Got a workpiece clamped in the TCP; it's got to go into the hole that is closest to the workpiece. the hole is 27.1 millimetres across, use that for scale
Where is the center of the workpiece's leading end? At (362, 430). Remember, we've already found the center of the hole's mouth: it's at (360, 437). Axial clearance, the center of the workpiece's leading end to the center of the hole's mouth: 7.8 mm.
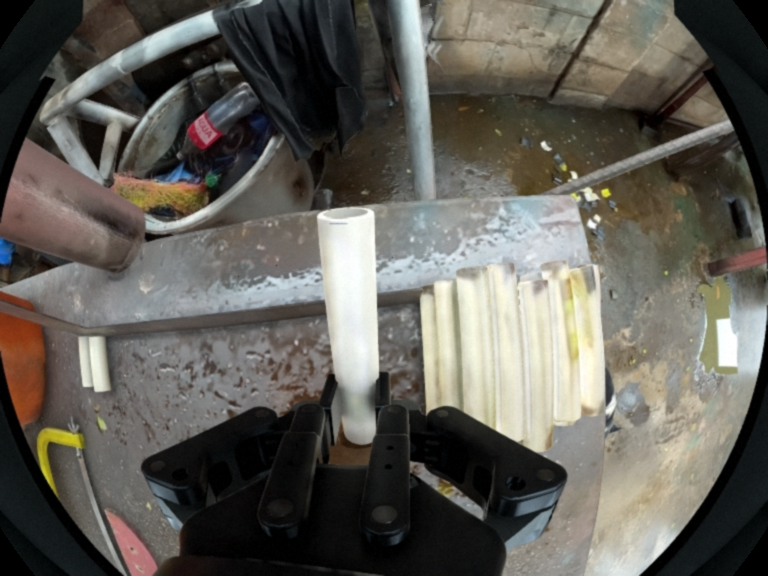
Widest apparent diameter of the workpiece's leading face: 37 px
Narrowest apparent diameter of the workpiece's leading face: 28 px
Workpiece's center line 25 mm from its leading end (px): (359, 402)
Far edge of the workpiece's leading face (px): (361, 416)
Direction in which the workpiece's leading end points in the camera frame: [0.02, 0.90, 0.43]
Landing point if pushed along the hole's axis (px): (363, 441)
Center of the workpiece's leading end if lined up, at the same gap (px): (359, 426)

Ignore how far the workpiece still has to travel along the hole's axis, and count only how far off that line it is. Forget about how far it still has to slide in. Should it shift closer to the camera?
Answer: No

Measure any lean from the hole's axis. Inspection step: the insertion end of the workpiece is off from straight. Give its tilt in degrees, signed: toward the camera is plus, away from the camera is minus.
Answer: -22°

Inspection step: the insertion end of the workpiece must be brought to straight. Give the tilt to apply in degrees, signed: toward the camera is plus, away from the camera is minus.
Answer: 22°
